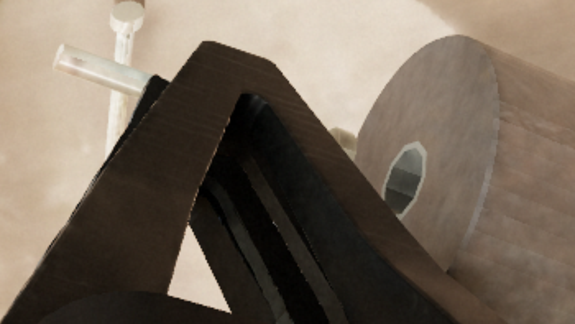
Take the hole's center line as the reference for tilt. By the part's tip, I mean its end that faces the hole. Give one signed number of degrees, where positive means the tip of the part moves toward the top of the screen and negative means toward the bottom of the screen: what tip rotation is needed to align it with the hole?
-1.6

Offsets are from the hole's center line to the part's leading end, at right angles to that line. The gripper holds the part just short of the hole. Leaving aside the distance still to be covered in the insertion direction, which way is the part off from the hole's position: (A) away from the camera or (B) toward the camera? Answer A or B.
B

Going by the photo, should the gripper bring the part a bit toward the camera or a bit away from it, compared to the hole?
A bit away from the camera, 5.7 mm.
